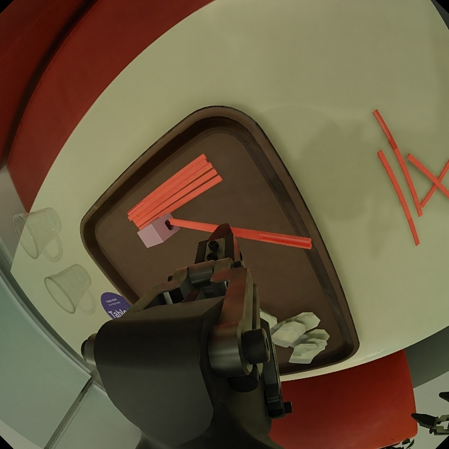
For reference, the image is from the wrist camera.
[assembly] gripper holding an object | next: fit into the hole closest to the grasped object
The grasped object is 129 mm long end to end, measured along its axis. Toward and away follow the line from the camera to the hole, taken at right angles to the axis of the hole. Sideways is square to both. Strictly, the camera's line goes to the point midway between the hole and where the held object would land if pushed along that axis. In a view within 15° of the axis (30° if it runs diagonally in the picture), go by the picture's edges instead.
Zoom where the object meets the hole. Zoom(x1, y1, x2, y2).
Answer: zoom(120, 160, 220, 260)
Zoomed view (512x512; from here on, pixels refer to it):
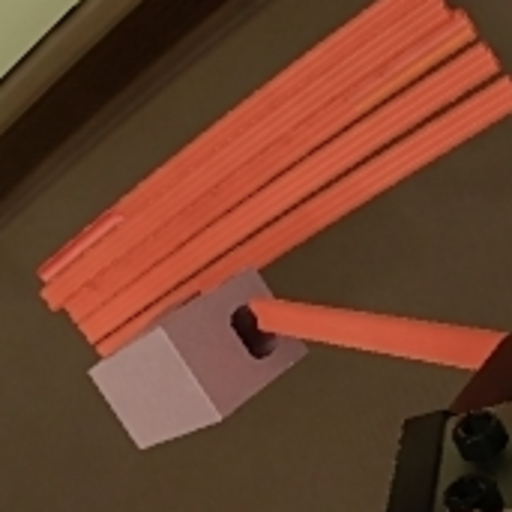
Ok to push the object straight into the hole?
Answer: No. Tilt the object's rear end 19.4 degrees up in the image, pivoting on its leading end. Move the object 2.4 mm down in the image. Then slide it straight in.
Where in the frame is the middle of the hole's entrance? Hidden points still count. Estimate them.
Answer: (254, 331)
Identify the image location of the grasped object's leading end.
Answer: (259, 313)
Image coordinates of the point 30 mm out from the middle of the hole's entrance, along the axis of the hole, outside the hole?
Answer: (335, 291)
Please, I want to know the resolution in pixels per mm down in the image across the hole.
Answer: 5.4
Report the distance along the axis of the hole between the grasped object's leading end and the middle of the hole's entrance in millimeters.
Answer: 5.5 mm
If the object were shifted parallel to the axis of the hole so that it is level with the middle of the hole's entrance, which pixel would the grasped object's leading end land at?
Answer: (246, 320)
